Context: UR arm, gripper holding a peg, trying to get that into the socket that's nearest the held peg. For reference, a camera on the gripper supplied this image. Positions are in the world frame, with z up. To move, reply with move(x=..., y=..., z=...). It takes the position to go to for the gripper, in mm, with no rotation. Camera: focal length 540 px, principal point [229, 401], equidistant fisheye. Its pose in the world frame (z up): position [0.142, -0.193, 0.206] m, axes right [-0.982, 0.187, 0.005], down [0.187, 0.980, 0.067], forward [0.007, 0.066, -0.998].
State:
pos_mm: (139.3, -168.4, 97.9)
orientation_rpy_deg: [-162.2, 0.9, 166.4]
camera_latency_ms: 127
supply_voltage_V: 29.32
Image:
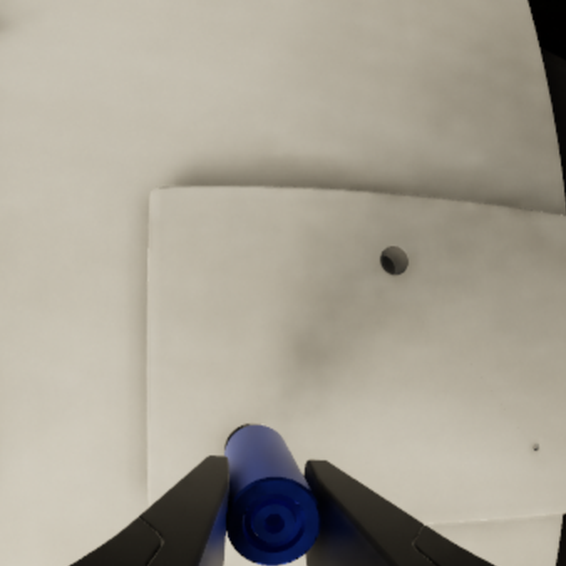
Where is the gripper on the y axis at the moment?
-168.4 mm
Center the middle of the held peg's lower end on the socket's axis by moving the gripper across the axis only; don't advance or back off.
move(x=139.5, y=-165.8, z=97.9)
